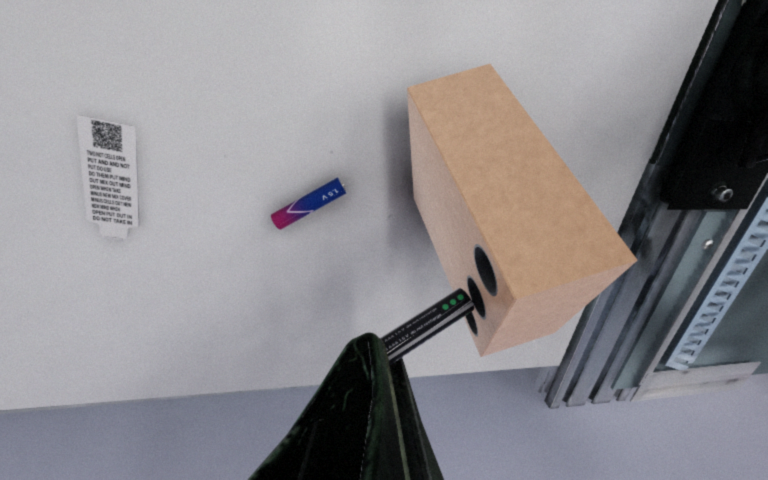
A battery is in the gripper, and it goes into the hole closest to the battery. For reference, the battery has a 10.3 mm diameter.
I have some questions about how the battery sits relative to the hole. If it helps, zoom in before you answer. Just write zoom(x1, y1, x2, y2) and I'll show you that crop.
zoom(350, 230, 490, 370)
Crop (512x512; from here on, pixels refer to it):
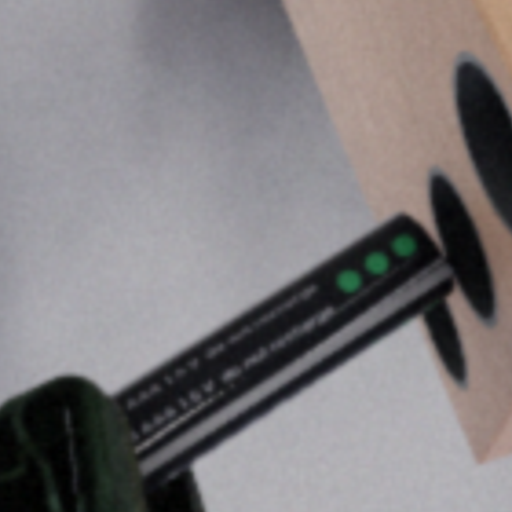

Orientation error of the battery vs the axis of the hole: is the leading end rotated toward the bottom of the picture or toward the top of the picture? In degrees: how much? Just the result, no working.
up, 14.3 deg

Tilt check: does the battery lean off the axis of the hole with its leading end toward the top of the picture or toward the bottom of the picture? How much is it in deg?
up, 14.3 deg

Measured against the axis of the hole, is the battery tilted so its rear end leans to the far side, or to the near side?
near side

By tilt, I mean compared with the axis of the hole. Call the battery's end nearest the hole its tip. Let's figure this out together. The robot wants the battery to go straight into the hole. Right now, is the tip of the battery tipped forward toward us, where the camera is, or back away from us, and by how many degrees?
Back away from us, 5.2 degrees.
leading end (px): x=427, y=249
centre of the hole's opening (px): x=461, y=246
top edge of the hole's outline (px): x=434, y=174
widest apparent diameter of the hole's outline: 154 px
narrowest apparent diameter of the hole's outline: 36 px
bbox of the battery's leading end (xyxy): [398, 208, 458, 291]
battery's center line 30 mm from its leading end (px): x=193, y=401
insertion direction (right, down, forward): [0.95, -0.29, 0.05]
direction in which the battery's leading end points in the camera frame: [0.85, -0.49, 0.18]
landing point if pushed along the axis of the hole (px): x=458, y=240
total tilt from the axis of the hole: 15.2 deg
